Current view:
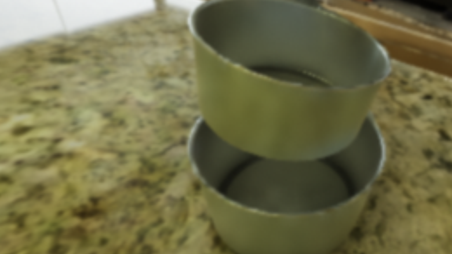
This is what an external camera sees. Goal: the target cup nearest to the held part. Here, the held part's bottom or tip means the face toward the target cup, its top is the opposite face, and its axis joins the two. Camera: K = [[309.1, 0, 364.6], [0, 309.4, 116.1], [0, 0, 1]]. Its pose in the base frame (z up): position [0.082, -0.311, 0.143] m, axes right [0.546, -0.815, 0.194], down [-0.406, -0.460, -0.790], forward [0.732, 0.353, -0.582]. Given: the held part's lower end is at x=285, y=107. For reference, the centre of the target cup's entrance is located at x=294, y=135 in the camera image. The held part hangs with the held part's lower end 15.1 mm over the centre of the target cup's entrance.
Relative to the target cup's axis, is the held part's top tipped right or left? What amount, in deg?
Right, 6°

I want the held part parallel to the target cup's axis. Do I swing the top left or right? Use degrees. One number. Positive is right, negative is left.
-6

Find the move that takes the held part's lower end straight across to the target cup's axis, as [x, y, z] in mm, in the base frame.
[2.6, -4.2, 0.0]

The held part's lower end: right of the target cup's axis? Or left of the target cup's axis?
Left

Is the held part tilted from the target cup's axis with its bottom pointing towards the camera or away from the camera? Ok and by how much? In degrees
0°

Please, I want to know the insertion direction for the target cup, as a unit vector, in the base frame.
[0.00, 0.00, -1.00]

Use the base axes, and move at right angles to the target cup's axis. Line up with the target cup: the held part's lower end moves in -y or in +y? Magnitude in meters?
-y, 0.0042 m

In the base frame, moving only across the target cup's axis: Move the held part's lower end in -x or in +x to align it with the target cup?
+x

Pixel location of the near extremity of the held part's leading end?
x=280, y=162

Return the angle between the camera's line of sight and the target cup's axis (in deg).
49°

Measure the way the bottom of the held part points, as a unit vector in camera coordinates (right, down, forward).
[-0.30, 0.78, 0.55]

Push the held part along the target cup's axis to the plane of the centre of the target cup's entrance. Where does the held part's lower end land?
x=284, y=133
